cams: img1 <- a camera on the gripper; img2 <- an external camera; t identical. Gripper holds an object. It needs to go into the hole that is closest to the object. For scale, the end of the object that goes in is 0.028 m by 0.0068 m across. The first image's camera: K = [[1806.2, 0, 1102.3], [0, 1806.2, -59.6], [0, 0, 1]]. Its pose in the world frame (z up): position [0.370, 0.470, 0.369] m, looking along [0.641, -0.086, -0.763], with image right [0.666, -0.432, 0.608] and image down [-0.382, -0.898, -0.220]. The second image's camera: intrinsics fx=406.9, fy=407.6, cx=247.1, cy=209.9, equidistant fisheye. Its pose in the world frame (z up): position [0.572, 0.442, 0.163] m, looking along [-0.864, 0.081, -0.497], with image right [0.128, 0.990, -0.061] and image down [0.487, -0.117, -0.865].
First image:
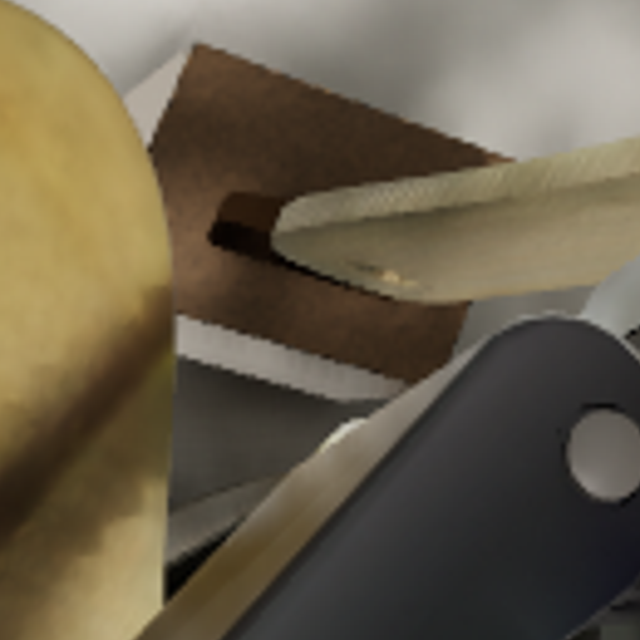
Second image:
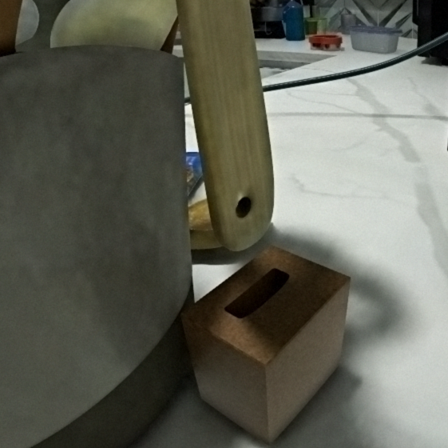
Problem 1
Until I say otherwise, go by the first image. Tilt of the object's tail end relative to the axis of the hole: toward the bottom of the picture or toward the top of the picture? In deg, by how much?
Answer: 0°

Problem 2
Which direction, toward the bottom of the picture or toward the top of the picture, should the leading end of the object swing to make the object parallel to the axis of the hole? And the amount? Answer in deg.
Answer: 0°

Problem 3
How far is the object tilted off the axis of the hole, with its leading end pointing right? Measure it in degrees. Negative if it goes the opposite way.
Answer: -4

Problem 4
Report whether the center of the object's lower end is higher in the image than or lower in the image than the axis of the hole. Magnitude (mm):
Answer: 4 mm lower

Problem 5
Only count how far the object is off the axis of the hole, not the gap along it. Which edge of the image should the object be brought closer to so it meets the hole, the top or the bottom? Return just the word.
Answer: top

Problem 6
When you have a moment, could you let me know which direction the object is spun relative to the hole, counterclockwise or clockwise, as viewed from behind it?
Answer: Clockwise

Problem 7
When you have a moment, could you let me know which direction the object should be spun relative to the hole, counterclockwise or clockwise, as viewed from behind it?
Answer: Counterclockwise
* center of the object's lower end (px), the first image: [335, 258]
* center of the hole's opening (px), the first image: [316, 243]
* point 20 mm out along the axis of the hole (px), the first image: [352, 231]
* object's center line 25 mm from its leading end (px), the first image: [397, 245]
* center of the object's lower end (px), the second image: [249, 241]
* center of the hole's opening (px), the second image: [260, 292]
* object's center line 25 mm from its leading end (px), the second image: [242, 182]
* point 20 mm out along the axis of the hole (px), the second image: [257, 250]
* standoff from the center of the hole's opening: 21 mm
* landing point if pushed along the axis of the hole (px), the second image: [252, 286]
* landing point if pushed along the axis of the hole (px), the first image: [298, 270]
